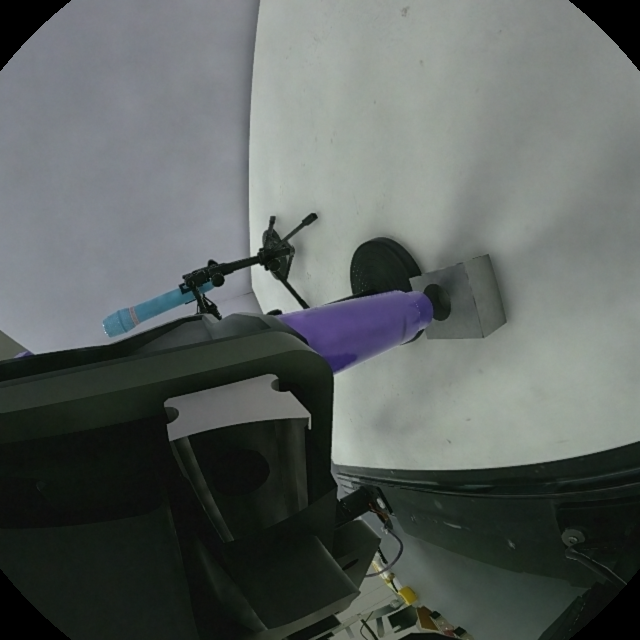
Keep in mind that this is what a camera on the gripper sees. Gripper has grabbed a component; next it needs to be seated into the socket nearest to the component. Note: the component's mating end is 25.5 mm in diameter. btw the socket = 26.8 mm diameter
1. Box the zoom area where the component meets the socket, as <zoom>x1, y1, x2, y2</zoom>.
<zoom>290, 210, 530, 450</zoom>
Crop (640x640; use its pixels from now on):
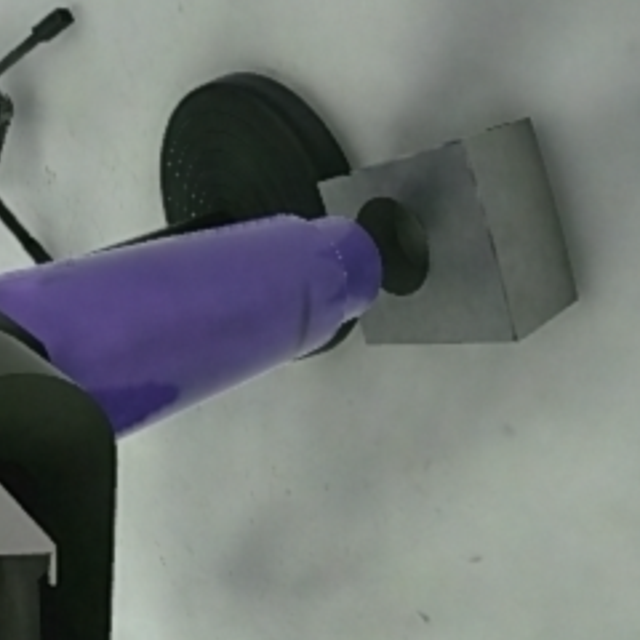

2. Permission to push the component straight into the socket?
Not yet. Tilt the component's tail end 2° toward the bottom of the picture and 16° away from the viewer, pivoting on its leading end. Move the component 0.6 mm away from the viewer. Then guide it straight in.
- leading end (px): x=340, y=266
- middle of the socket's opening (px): x=390, y=246
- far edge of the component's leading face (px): x=303, y=282
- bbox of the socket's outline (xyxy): [354, 197, 429, 295]
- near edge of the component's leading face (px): x=380, y=249
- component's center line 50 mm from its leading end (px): x=201, y=313
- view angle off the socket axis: 47°
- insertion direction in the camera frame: [0.88, -0.32, 0.34]
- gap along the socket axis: 18.9 mm
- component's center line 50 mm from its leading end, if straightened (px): x=171, y=338
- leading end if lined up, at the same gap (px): x=339, y=269
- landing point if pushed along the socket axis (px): x=391, y=244
